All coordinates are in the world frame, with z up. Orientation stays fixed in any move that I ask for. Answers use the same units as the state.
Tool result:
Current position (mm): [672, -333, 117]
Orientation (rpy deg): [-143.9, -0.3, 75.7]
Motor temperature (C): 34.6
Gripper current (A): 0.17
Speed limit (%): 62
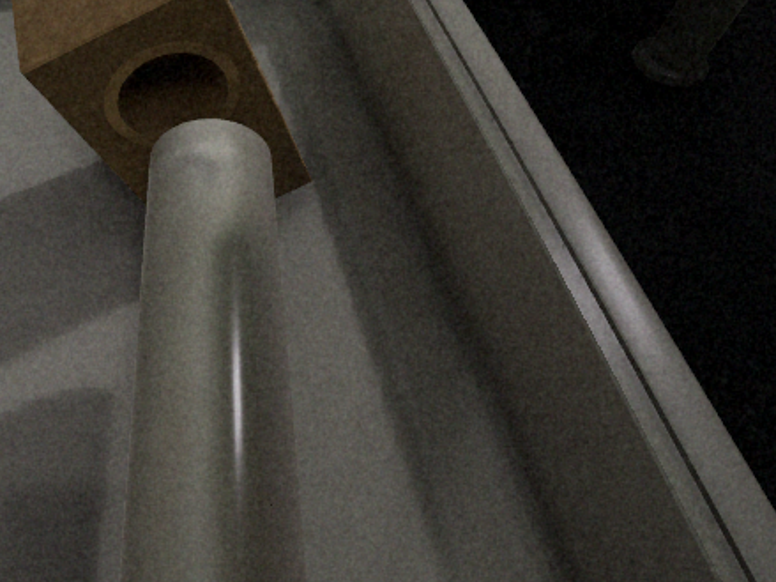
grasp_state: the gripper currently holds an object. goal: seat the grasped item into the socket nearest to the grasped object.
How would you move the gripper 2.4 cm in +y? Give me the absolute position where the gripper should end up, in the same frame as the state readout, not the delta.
[672, -309, 117]
